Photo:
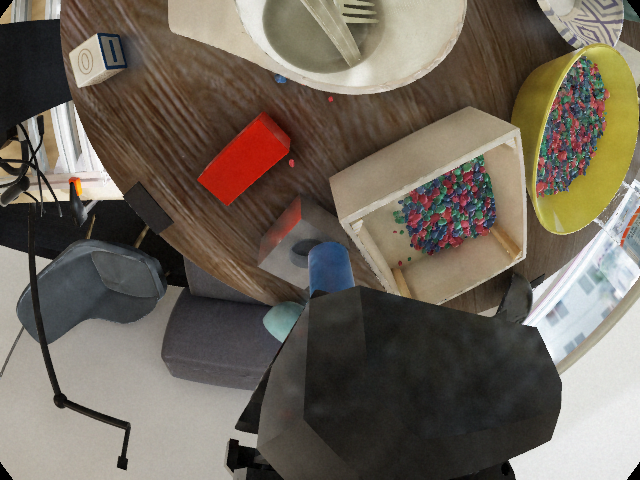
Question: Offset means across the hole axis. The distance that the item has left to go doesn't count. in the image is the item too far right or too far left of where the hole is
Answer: too far right

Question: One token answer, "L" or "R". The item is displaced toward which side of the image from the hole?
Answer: R

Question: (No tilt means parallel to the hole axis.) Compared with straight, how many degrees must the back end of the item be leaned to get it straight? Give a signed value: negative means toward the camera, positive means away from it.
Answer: -3°

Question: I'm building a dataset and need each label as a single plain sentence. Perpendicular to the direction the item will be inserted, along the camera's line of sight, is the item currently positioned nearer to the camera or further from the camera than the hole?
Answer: It is positioned nearer to the camera.
